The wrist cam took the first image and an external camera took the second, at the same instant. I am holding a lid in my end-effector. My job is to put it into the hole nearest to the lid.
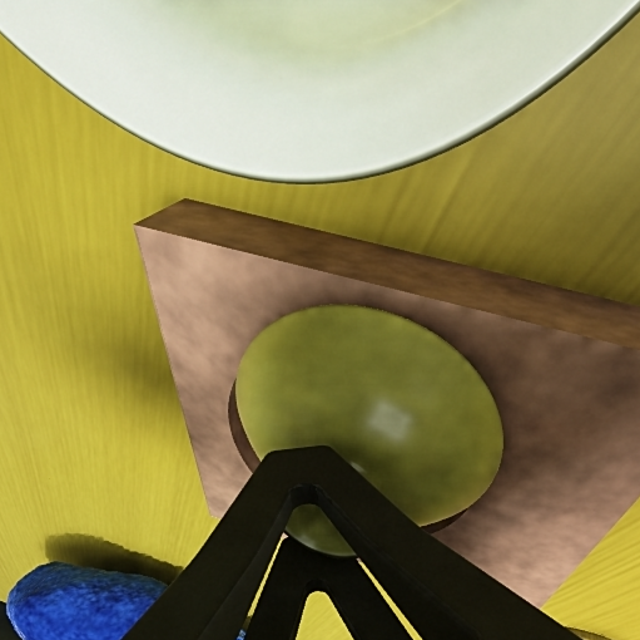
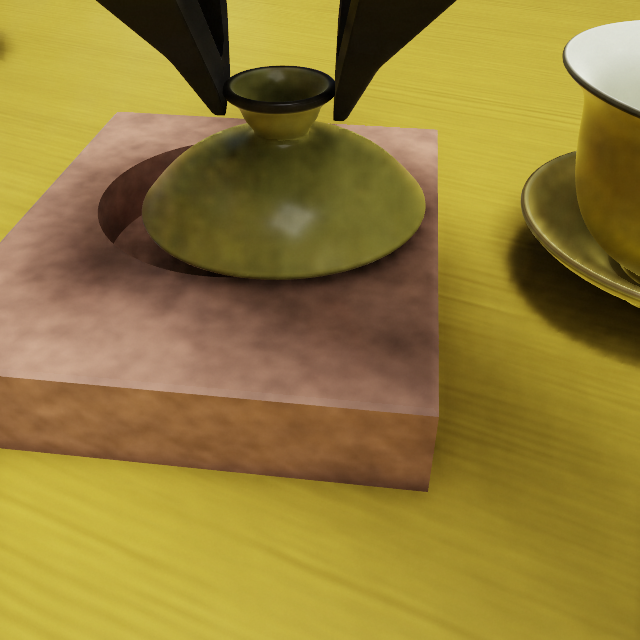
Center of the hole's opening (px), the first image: (349,458)
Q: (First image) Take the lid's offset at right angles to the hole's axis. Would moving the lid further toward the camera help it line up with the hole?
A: No
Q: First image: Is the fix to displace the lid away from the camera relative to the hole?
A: Yes
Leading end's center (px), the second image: (284,203)
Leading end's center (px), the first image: (363,434)
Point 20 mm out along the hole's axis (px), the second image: (239,129)
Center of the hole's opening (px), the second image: (244,197)
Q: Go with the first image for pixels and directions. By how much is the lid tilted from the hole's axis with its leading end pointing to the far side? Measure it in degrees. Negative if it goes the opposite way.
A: -1
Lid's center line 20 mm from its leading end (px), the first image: (341,485)
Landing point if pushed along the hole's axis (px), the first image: (365,432)
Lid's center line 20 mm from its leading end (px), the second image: (281,133)
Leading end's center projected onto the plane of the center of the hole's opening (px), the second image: (284,206)
